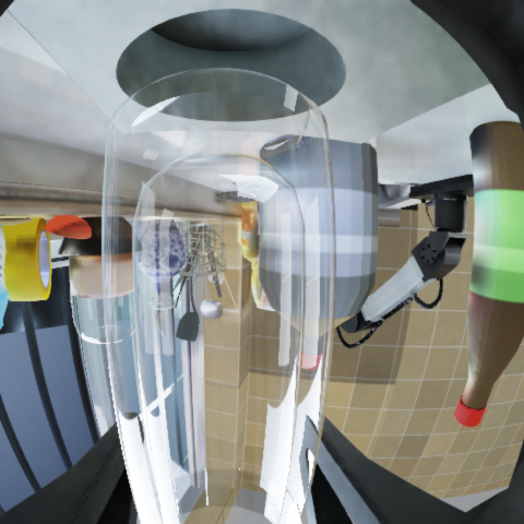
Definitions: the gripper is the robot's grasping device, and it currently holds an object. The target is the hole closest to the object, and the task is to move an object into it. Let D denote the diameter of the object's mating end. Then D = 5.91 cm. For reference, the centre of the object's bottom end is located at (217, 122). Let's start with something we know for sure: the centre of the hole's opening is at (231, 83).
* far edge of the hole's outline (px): (229, 121)
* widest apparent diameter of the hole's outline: 229 px
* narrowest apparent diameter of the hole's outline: 113 px
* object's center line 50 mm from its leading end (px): (219, 303)
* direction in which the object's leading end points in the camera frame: [-0.01, -1.00, -0.02]
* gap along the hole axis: 10.5 mm
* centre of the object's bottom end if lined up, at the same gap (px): (231, 116)
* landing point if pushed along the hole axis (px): (217, 89)
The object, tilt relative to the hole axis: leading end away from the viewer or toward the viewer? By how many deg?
away, 6 degrees
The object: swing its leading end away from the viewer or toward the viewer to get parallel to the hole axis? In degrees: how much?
toward, 6 degrees
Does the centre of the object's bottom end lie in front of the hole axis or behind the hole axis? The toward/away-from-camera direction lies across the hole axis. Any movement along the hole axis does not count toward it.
behind
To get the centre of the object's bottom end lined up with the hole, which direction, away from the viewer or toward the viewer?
toward
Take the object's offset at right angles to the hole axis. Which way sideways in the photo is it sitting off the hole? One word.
left
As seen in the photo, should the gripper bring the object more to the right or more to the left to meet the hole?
It should bring it more to the right.
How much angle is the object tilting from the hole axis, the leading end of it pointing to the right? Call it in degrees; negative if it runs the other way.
-1
